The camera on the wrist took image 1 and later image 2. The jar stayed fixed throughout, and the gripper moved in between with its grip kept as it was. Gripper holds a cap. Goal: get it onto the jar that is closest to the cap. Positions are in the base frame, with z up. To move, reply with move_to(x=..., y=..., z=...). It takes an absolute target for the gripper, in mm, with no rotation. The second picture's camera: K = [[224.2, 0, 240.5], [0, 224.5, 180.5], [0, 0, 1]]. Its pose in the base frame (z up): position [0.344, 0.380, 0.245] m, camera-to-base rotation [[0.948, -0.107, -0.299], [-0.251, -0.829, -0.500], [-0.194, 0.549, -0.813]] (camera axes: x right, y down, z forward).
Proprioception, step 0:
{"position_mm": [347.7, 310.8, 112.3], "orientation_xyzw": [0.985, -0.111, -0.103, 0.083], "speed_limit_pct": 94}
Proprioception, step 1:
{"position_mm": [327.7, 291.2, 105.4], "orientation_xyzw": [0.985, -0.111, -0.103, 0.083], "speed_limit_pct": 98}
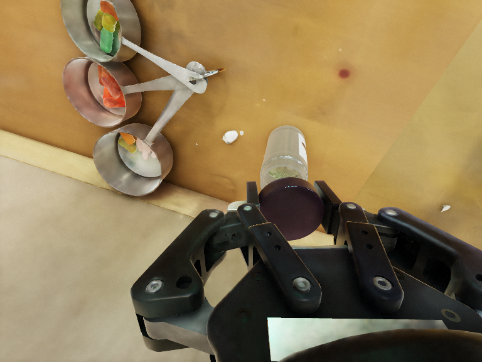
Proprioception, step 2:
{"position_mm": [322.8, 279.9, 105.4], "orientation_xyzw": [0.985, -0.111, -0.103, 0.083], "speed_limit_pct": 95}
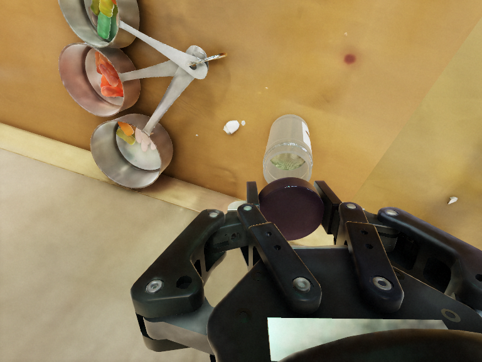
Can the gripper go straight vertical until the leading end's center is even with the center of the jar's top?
move_to(x=322.8, y=279.9, z=70.6)
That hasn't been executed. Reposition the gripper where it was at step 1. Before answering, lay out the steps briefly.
Now at [322.8, 279.9, 105.4]
Move by [4.9, 11.3, 0.0]
x: 322.8 + 4.9 = 327.7
y: 279.9 + 11.3 = 291.2
z: 105.4 + 0.0 = 105.4
Answer: move_to(x=327.7, y=291.2, z=105.4)
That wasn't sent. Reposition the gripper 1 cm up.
move_to(x=322.8, y=279.9, z=115.4)
